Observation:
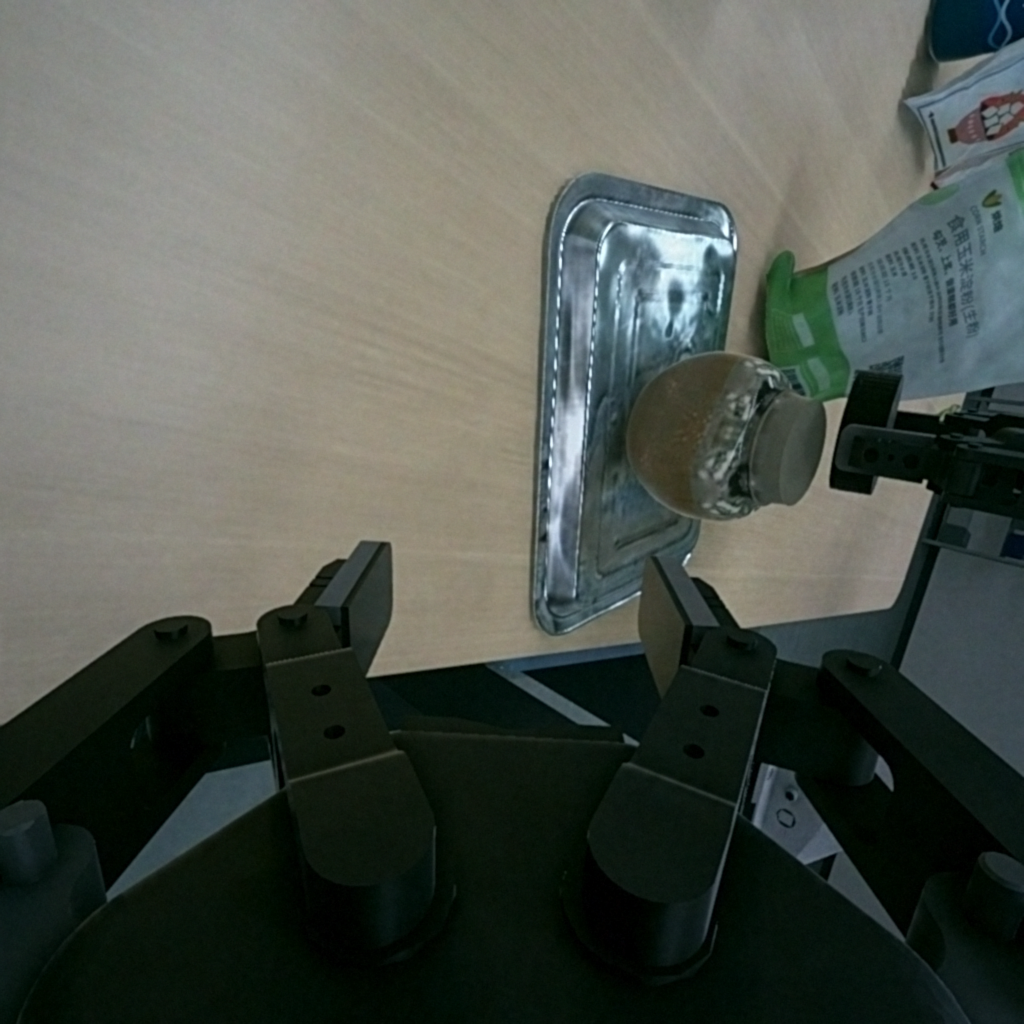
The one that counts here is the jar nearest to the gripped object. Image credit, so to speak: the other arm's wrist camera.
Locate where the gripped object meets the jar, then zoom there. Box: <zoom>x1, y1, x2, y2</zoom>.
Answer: <zoom>690, 270, 970, 550</zoom>
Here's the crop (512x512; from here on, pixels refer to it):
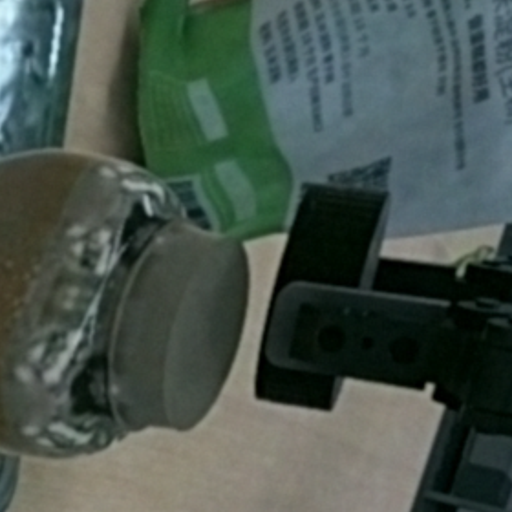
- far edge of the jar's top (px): (241, 339)
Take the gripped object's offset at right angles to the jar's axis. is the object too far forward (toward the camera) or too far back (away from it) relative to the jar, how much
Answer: too far back, 30.8 mm
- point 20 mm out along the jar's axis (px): (285, 350)
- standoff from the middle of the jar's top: 7.2 mm
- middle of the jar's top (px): (208, 335)
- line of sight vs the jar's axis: 71°
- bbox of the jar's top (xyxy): [163, 236, 250, 431]
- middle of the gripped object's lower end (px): (284, 293)
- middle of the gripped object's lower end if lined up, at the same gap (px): (235, 341)
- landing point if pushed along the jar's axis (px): (258, 289)
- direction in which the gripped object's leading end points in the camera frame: [-0.82, -0.23, 0.53]
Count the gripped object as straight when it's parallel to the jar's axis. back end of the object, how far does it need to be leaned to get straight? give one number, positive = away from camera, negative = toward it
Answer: -10°
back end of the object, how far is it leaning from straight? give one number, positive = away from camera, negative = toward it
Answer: +10°
